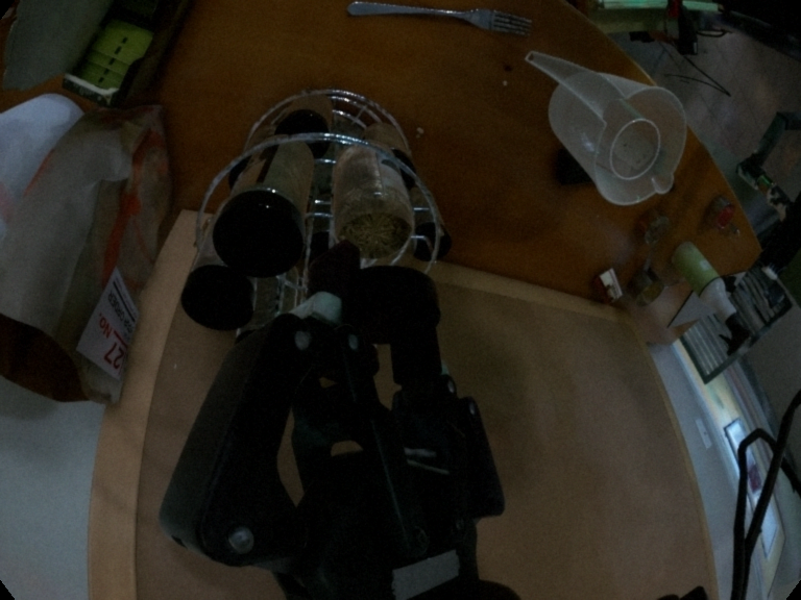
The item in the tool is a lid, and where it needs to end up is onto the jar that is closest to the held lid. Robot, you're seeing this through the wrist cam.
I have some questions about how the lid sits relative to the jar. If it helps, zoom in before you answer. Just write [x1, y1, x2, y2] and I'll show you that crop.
[290, 170, 500, 380]
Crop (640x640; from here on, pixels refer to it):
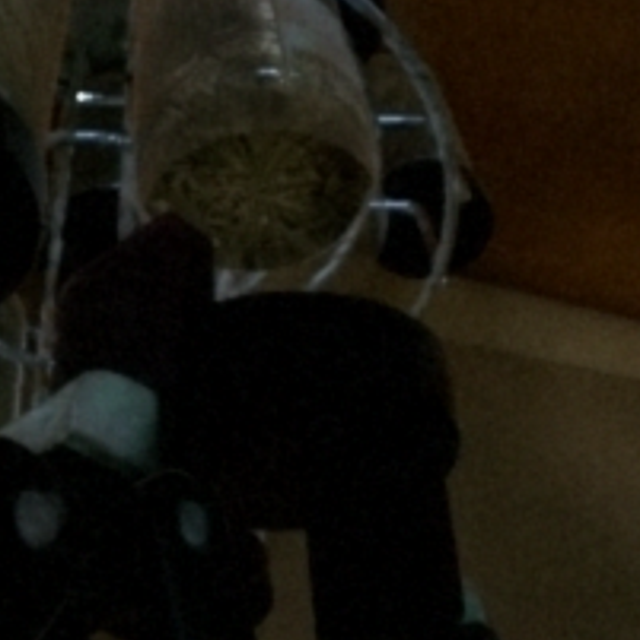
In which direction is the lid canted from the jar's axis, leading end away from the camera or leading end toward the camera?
toward
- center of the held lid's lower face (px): (286, 386)
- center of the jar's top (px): (257, 189)
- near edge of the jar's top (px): (245, 96)
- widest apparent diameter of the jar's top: 222 px
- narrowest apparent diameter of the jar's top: 175 px
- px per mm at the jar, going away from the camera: 4.7
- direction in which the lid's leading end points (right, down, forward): [-0.07, -0.87, 0.49]
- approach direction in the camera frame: [-0.14, -0.74, 0.66]
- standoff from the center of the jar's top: 44.8 mm
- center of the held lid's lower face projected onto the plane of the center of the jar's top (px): (259, 189)
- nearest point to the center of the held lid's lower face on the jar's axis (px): (284, 386)
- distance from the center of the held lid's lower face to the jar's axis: 0.2 mm
